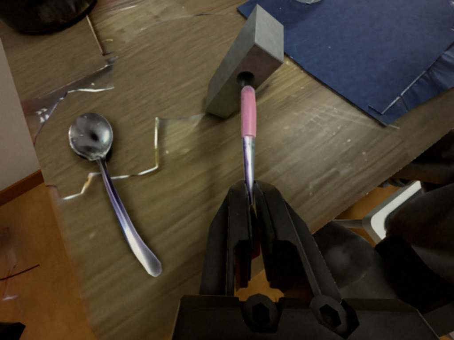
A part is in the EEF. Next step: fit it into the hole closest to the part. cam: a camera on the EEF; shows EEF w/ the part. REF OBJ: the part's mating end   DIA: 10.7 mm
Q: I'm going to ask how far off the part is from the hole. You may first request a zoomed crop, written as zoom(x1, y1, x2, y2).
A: zoom(190, 40, 290, 140)
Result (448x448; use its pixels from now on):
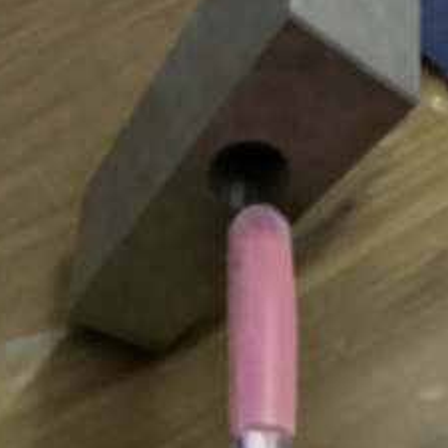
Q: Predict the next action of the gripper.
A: Swing the part's tail end 4° left, pivoting on its leading end. Shift the part 2.1 mm left and 3.9 mm toward the camera. Then slide it straight in.
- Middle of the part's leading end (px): (258, 215)
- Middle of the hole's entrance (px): (248, 176)
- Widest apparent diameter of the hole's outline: 84 px
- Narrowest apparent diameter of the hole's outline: 67 px
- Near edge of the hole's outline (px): (250, 140)
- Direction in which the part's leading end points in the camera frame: [0.03, -0.95, 0.30]
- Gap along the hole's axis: 4.5 mm
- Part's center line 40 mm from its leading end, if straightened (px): (243, 422)
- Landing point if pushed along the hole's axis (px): (259, 194)
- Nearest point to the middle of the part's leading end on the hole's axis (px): (246, 197)
